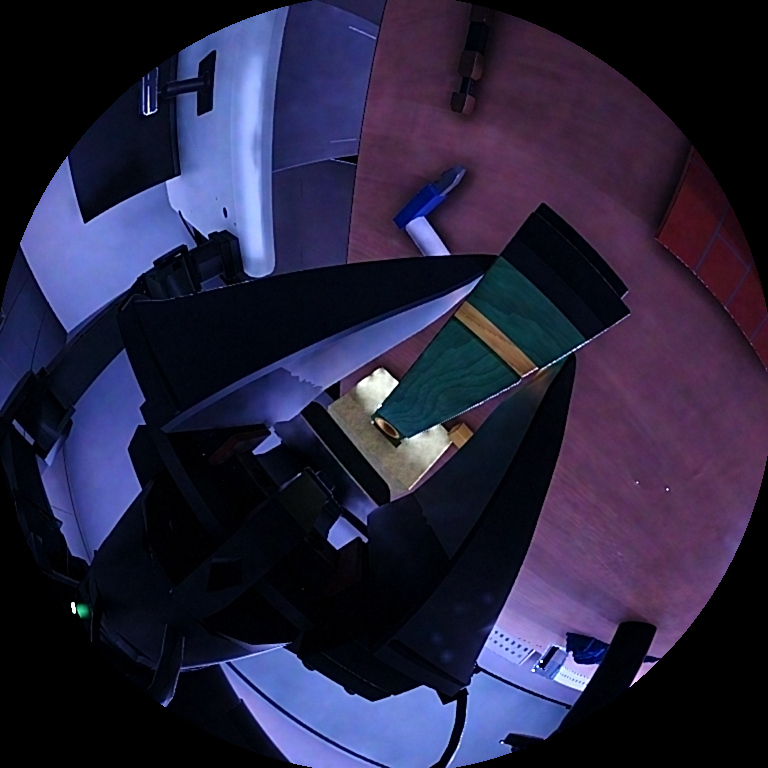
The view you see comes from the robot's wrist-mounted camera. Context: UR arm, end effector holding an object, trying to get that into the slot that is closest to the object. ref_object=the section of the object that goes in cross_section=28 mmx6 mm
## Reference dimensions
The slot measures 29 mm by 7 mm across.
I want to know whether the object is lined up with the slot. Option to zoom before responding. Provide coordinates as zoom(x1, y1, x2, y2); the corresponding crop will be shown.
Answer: zoom(310, 290, 470, 450)
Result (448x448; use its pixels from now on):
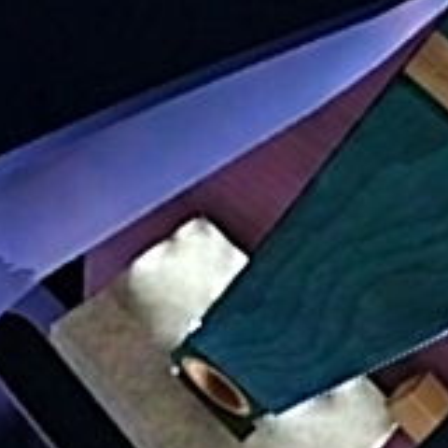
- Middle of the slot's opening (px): (214, 399)
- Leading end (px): (210, 387)
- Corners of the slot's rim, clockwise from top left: (170, 370), (187, 356), (257, 427), (241, 443)
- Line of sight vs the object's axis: 17 degrees
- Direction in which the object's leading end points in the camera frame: [-0.23, 0.34, 0.91]
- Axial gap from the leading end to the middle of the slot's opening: 0.0072 m
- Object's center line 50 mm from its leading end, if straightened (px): (267, 307)
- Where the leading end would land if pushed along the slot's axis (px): (203, 396)

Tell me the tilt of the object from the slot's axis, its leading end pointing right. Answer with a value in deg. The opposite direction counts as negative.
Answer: 1

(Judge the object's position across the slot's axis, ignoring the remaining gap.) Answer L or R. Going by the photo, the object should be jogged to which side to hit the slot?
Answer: R

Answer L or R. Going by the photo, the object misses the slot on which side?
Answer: L

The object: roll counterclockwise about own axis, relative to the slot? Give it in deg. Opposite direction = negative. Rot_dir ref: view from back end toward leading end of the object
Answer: 8

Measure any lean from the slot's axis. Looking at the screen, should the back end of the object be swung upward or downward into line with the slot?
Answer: upward

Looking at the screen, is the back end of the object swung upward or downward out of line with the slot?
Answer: downward
